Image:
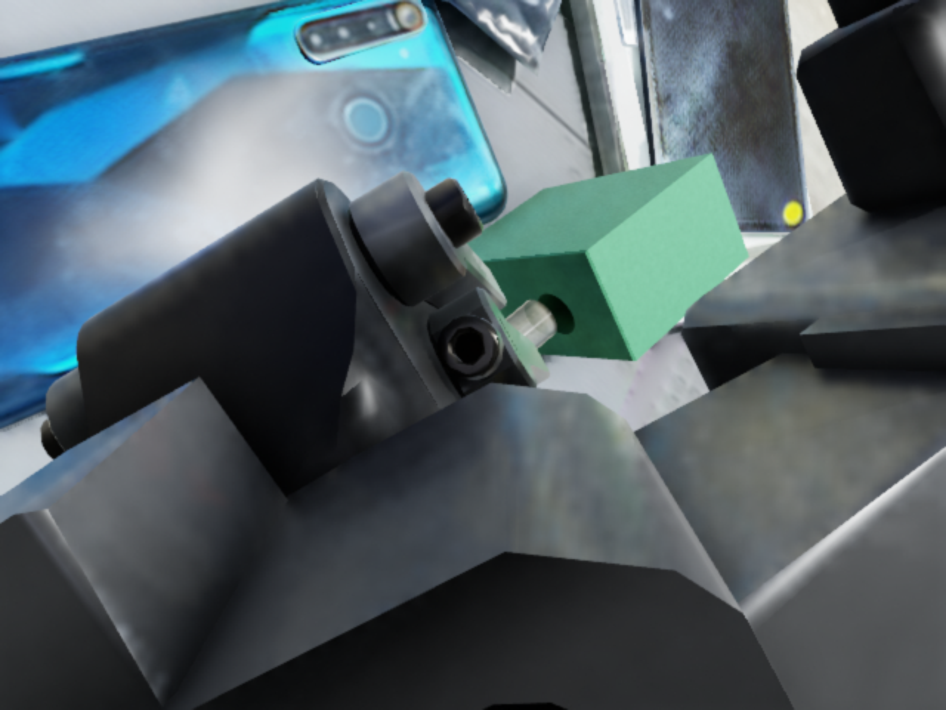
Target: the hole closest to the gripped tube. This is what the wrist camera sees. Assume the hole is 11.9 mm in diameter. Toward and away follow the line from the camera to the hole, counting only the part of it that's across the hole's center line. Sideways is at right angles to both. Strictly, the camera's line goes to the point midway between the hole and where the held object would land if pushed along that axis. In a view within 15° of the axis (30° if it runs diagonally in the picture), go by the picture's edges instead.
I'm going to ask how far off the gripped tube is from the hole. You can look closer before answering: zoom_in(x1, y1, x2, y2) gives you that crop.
zoom_in(460, 250, 610, 400)
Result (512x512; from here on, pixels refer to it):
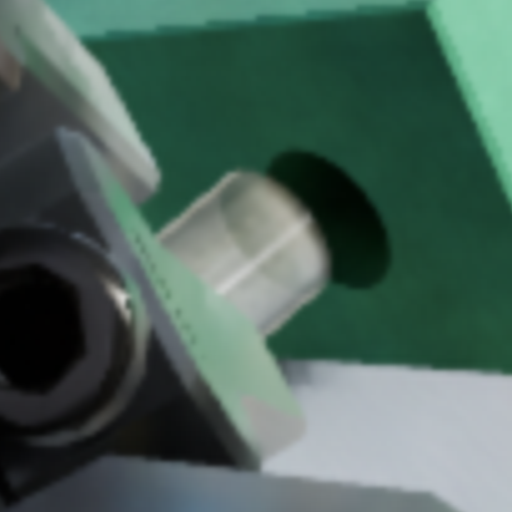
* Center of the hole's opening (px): (327, 220)
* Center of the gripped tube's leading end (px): (274, 232)
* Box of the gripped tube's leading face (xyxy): [219, 170, 330, 293]
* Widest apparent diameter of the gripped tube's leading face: 146 px
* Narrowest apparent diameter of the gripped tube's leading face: 78 px
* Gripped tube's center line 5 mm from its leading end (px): (229, 270)
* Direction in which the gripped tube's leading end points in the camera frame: [0.69, -0.57, 0.45]
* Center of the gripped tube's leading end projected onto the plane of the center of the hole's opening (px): (299, 211)
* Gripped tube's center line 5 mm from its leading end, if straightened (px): (228, 269)
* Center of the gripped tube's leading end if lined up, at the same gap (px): (301, 241)

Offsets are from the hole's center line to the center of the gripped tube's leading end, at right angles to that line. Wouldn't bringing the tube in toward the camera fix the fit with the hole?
Yes

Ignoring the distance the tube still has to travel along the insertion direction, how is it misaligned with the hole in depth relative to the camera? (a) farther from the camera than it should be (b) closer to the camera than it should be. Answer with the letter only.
a
